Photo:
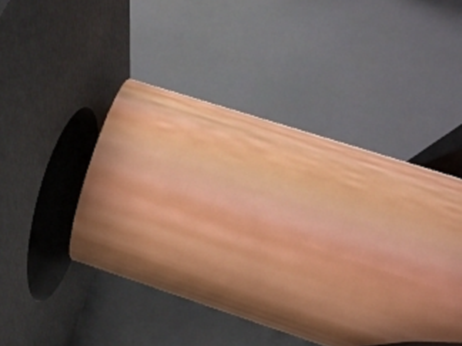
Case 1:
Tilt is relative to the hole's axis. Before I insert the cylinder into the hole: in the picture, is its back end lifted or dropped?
Dropped
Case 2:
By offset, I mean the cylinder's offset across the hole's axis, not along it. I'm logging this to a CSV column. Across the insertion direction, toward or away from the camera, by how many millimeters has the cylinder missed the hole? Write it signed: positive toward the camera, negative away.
-6.3
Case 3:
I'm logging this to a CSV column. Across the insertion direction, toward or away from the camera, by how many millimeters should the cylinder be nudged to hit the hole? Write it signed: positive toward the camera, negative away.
6.3
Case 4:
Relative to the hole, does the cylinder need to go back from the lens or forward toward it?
Forward toward the lens, 6.3 mm.
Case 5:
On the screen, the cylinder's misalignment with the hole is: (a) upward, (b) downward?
(a) upward
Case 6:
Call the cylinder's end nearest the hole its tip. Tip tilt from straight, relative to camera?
6° toward the camera.
